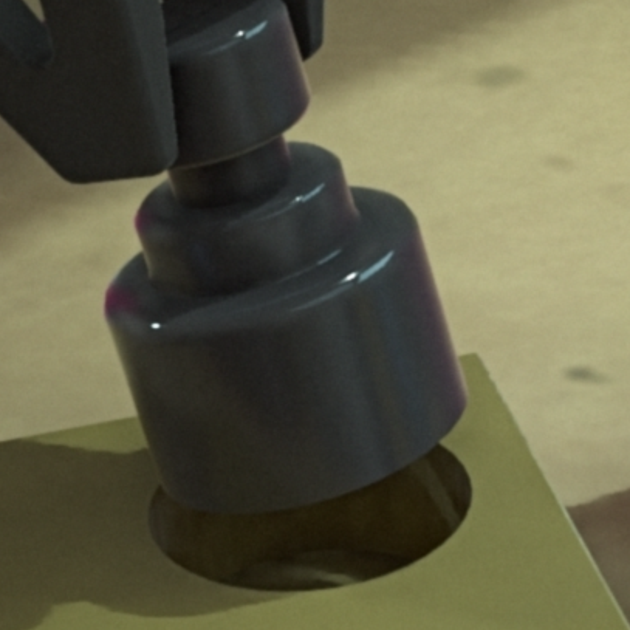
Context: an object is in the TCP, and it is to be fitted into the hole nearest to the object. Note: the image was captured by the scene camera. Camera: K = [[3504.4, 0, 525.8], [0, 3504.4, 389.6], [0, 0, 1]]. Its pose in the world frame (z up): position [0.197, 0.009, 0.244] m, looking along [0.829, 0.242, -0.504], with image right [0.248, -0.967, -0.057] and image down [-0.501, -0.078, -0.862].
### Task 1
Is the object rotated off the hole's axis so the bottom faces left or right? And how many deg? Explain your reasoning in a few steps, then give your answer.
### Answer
Bottom at [313, 432]
30 mm back along its center line: [235, 187]
If it were straight, that would be at [288, 189]
The difference has a component of 52.3 px left
At about 9.45 px/mm, that's 52.3 / 9.45 = 5.5 mm
Its rear end leans asin(5.5 / 30) = 11° that way, so its bottom points right
Answer: Right, 11°
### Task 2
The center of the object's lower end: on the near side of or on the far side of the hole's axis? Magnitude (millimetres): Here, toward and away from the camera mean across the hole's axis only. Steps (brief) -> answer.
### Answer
Bottom at [313, 432], hole at [310, 501]
Gap along the axis ≈ 7.8 mm
Pushed straight in, it lands at [319, 492]
Its miss has a component of 7.7 px to the far side
Scale that way ≈ 4.74 px/mm
Offset = 7.7 / 4.74 = 1.6 mm
Answer: Far side, 1.6 mm
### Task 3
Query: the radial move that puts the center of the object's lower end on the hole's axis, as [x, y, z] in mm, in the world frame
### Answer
[-1.9, 0.5, 0.0]
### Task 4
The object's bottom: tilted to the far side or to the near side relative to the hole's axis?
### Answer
Near side
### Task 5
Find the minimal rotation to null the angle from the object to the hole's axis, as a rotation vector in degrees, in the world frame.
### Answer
[12, -2, 0]
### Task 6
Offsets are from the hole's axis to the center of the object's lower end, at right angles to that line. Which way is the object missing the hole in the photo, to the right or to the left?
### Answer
It's missing it to the right.
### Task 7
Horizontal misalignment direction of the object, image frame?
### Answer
right
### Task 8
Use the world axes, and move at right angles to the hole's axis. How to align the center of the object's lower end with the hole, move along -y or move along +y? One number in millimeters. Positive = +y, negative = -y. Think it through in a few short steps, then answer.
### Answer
Move right ≈ -1.1 mm, along [0.35, -0.94, 0.00]
Move to the far side ≈ -1.6 mm, along [0.94, 0.35, 0.00]
y: -1.1 × -0.94 + -1.6 × 0.35 = 0.5 mm
Answer: +0.5
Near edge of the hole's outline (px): [319, 590]
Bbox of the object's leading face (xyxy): [159, 356, 468, 513]
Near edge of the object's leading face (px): [317, 502]
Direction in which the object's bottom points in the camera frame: [0.25, 0.88, 0.41]
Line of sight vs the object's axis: 66°
